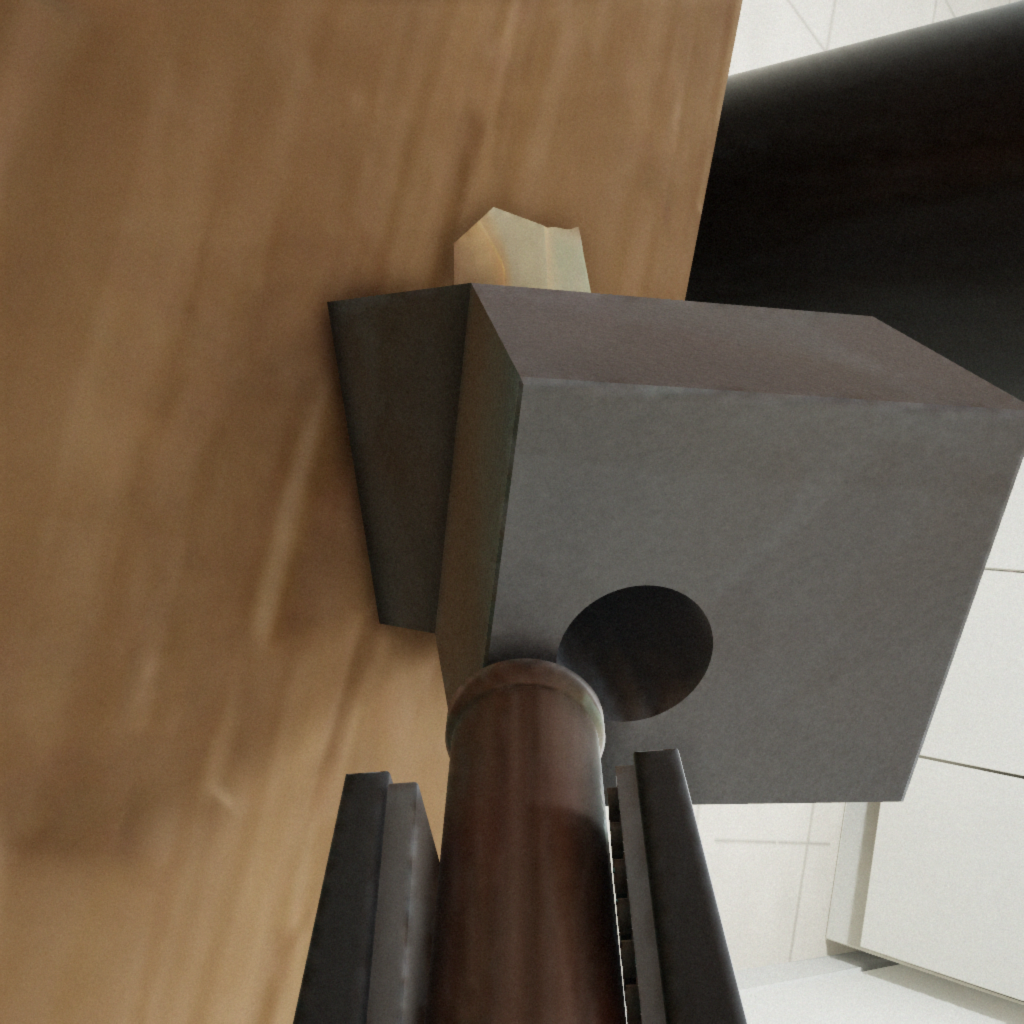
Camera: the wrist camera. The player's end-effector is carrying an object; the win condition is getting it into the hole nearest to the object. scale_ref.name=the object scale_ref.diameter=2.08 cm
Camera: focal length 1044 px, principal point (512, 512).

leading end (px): (525, 720)
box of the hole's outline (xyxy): [556, 585, 713, 721]
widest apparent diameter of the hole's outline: 161 px
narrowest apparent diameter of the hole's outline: 130 px
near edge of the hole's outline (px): (613, 591)
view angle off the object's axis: 38.2 degrees
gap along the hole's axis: 3.2 mm
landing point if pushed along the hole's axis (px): (521, 706)

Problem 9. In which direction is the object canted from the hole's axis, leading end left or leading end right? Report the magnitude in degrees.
right, 9.6 degrees

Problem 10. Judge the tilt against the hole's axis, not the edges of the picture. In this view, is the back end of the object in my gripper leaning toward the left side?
Yes

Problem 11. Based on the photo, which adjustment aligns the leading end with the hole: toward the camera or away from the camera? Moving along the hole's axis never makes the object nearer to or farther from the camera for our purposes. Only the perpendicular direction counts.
toward
